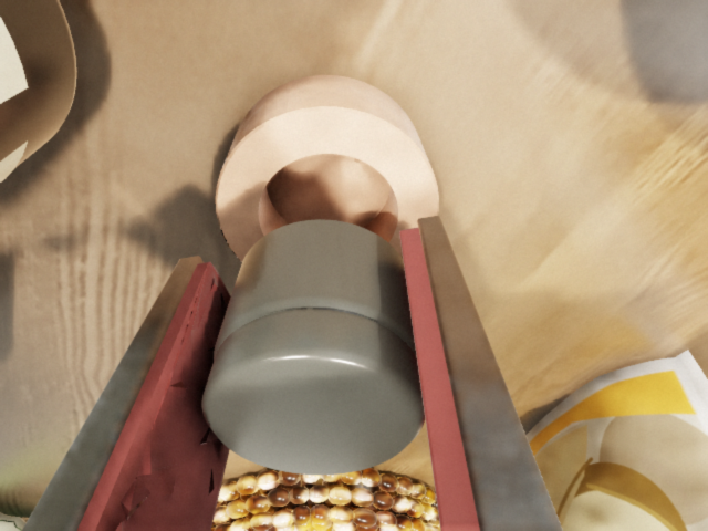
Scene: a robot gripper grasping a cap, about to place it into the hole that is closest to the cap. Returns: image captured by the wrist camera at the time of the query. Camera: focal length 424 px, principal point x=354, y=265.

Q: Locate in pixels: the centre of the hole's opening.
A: x=329, y=218

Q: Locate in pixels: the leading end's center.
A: x=325, y=291

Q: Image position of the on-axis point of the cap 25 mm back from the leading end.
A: x=315, y=415

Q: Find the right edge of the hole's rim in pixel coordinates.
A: x=398, y=219

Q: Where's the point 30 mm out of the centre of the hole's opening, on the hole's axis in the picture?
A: x=329, y=307

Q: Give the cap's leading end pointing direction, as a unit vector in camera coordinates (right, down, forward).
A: [0.00, -0.64, 0.77]

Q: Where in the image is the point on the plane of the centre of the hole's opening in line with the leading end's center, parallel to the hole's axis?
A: x=325, y=205

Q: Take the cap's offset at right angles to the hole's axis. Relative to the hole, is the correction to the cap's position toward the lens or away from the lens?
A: Away from the lens

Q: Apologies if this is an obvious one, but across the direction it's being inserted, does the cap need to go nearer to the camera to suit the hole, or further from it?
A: further

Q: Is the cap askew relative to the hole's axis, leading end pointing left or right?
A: Right

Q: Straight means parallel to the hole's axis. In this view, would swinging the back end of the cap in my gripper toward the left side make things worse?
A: Yes
